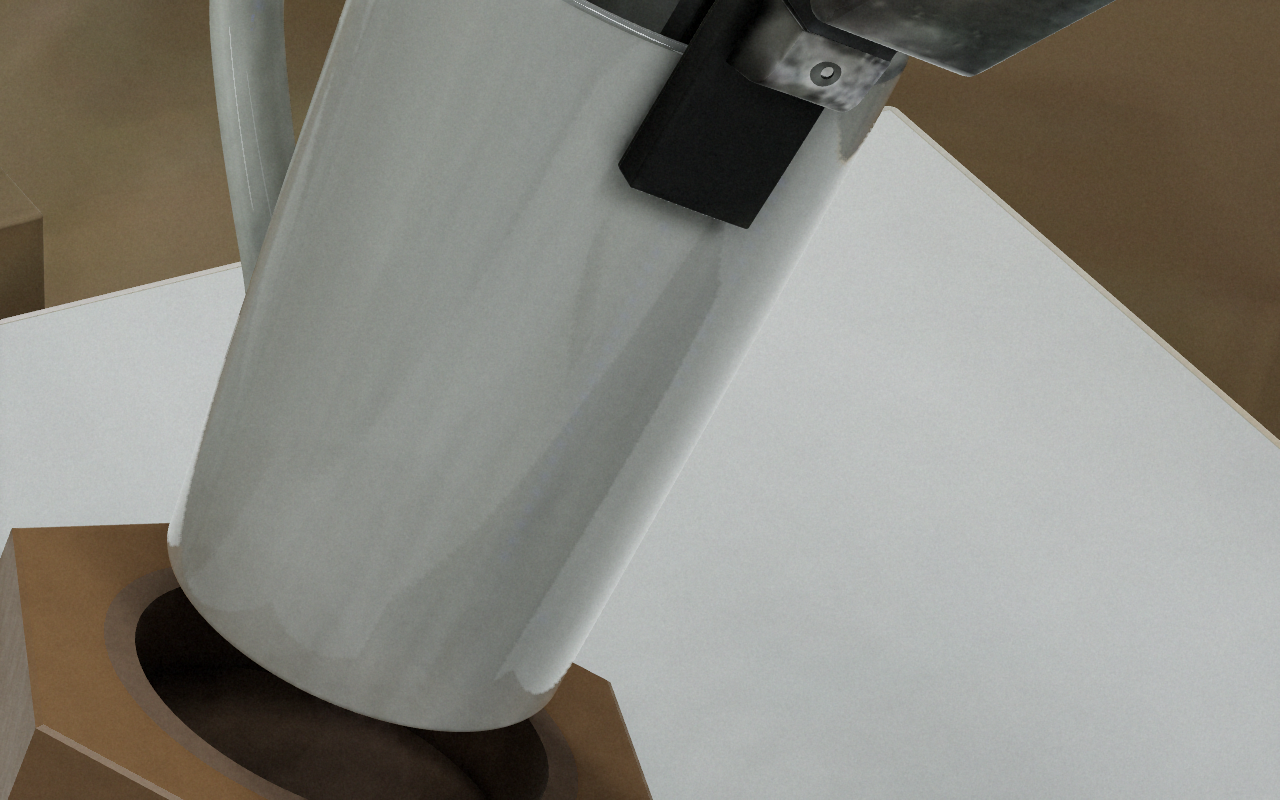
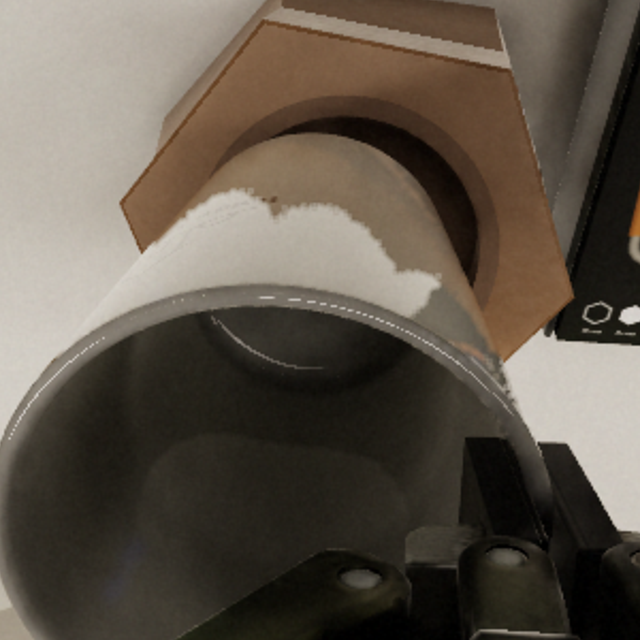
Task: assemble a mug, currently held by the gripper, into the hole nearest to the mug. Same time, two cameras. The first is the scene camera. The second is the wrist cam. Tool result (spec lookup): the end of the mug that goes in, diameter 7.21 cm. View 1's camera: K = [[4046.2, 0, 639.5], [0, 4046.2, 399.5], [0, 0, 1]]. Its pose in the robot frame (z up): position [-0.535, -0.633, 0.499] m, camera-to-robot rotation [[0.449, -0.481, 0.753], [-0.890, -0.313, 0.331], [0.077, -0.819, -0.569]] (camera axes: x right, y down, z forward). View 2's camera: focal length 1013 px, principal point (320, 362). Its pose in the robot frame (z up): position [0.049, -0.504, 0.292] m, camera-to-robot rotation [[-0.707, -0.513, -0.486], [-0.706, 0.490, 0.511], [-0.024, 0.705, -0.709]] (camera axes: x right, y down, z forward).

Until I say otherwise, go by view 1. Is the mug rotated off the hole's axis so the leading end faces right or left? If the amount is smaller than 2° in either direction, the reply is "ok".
ok
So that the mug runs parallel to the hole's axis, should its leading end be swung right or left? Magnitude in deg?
Right, 1°
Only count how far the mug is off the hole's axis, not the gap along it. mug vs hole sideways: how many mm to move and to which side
3.1 mm, right
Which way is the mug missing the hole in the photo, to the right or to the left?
It's missing it to the left.
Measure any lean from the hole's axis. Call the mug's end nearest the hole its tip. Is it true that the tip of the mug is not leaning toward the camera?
Yes
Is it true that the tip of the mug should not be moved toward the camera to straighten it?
No
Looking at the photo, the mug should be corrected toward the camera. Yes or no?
Yes
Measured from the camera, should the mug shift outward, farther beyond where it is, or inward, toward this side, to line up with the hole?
Inward
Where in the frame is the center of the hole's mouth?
(344, 700)
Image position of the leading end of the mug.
(365, 603)
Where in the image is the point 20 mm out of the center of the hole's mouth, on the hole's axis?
(387, 600)
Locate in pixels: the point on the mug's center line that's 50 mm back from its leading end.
(476, 354)
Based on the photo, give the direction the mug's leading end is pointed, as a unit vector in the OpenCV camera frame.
[-0.39, 0.82, 0.42]
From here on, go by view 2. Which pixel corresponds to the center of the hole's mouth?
(345, 250)
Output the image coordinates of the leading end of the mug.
(313, 266)
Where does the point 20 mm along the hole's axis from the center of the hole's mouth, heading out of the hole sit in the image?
(338, 274)
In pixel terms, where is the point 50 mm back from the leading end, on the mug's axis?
(301, 343)
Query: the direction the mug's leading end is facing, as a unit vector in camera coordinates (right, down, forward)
[0.05, -0.42, 0.91]
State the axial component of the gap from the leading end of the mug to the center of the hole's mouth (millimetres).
14.9 mm
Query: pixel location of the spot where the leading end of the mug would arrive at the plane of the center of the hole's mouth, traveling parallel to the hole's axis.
(319, 248)
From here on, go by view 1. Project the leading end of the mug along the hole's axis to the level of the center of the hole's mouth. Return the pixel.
(333, 677)
